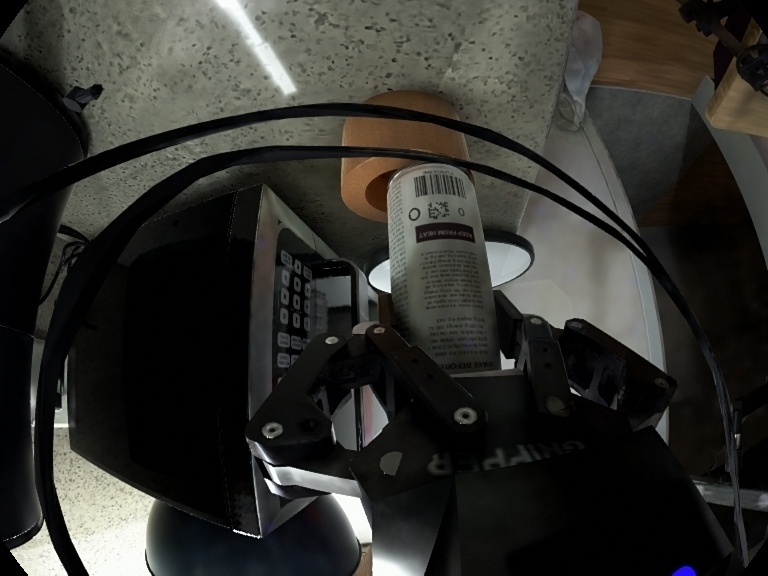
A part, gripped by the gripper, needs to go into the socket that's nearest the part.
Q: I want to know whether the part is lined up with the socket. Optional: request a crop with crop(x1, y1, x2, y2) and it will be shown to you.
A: crop(290, 70, 670, 450)
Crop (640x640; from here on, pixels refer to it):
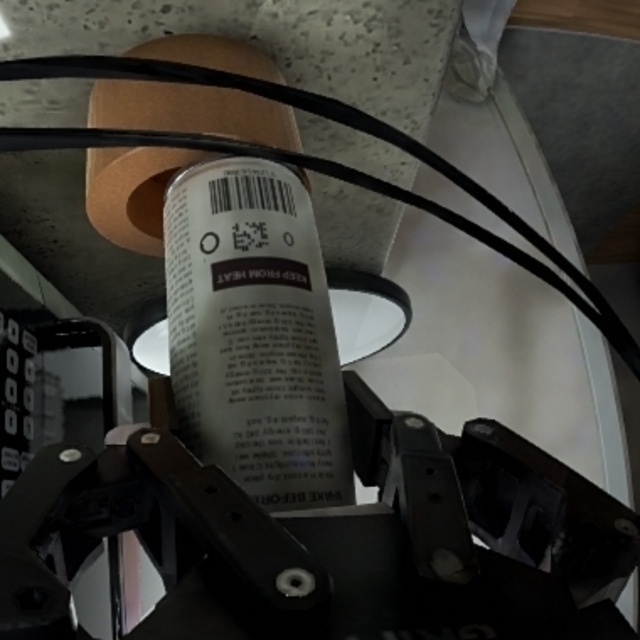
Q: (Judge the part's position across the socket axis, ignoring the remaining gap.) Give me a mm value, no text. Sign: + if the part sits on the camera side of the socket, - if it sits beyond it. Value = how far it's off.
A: 9.8
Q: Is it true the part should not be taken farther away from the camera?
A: No
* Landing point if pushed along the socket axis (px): x=234, y=190
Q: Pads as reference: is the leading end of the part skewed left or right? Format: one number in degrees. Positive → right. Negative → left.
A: 1
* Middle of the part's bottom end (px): x=235, y=195
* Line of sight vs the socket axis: 57 degrees
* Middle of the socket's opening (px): x=199, y=208
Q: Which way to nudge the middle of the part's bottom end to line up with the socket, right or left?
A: Left
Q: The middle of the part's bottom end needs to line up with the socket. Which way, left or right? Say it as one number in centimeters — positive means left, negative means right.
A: 1.40
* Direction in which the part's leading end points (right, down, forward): [-0.03, -0.94, 0.33]
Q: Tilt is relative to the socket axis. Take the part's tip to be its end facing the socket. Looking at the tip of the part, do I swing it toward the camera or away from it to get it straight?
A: Toward
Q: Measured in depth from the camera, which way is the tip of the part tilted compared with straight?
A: Away from the camera
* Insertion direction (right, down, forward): [-0.04, -0.96, 0.27]
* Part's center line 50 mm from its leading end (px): x=249, y=317
